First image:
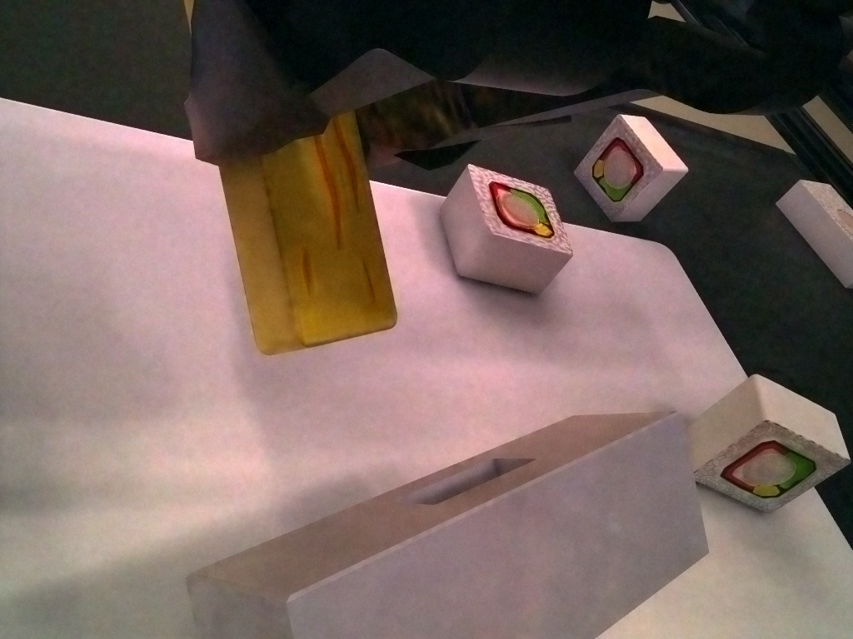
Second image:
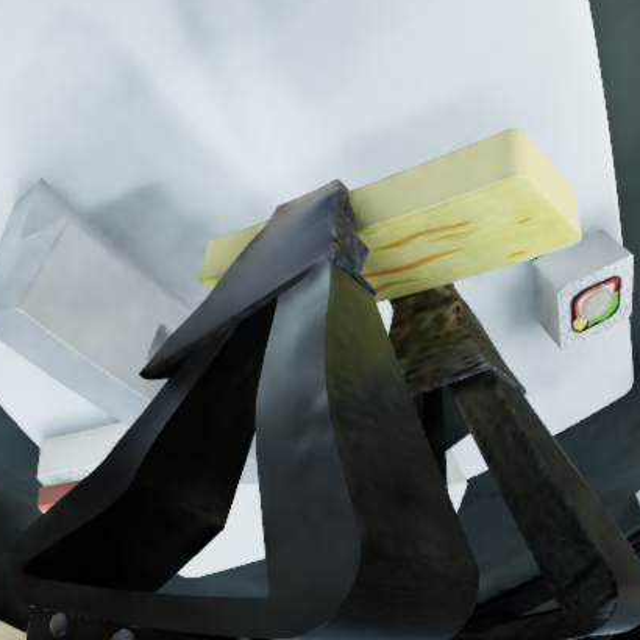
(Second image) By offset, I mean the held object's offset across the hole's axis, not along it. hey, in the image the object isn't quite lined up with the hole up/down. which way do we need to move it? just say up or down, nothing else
down

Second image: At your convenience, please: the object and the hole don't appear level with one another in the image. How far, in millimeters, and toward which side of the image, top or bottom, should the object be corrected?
Toward the bottom, 17.6 mm

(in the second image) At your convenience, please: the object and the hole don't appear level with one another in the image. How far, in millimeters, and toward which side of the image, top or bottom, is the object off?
Toward the top, 17.6 mm

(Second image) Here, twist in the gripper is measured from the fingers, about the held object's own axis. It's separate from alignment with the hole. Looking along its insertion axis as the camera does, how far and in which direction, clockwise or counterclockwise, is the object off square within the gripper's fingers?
It's 6° counterclockwise off square in the fingers.

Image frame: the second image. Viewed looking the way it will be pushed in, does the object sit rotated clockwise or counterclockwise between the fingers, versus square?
counterclockwise

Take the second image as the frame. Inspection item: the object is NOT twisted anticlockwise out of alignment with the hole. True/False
False
